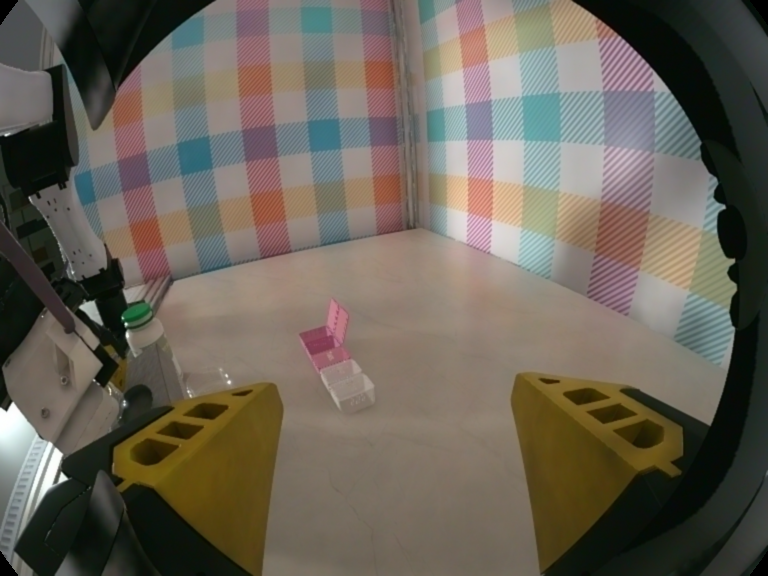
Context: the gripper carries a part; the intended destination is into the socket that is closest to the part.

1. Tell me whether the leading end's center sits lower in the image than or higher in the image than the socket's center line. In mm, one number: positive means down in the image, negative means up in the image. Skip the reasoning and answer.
+15.6
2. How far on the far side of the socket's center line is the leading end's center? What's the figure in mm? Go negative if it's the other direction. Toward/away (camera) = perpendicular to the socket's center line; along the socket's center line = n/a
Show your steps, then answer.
Leading end at (109, 410), socket at (133, 406)
Gap along the axis ≈ 3.1 mm
Pushed straight in, it lands at (111, 411)
Its miss has a component of 16.8 px away from the camera
Scale that way ≈ 0.71 px/mm
Offset = 16.8 / 0.71 = 23.7 mm
=> +23.7
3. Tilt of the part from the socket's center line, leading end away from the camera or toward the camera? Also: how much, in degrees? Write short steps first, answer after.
Leading end at (109, 410)
10 mm back along its center line: (101, 403)
If it were straight, that would be at (101, 404)
The difference has a component of 0.1 px toward the camera
At about 0.65 px/mm, that's 0.1 / 0.65 = 0.2 mm
Its back end leans asin(0.2 / 10) = 1° that way, so its leading end points away from the camera
=> Away, 1°
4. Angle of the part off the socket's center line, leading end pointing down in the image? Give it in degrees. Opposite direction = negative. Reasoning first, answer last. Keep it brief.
Leading end at (109, 410)
10 mm back along its center line: (101, 403)
If it were straight, that would be at (101, 404)
The difference has a component of 0.4 px up in the image
At about 1.13 px/mm, that's 0.4 / 1.13 = 0.4 mm
Its back end leans asin(0.4 / 10) = 2° that way, so its leading end points down in the image
=> +2
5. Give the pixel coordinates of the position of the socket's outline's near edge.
(147, 416)
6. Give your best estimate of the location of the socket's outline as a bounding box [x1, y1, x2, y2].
[116, 384, 152, 430]
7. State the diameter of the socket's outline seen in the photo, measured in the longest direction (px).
49 px
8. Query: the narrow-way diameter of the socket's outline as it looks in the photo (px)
31 px
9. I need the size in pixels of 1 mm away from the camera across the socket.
0.7
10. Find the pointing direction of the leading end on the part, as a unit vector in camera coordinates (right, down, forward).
[0.09, 0.73, 0.68]
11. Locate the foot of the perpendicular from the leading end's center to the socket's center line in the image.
(131, 404)
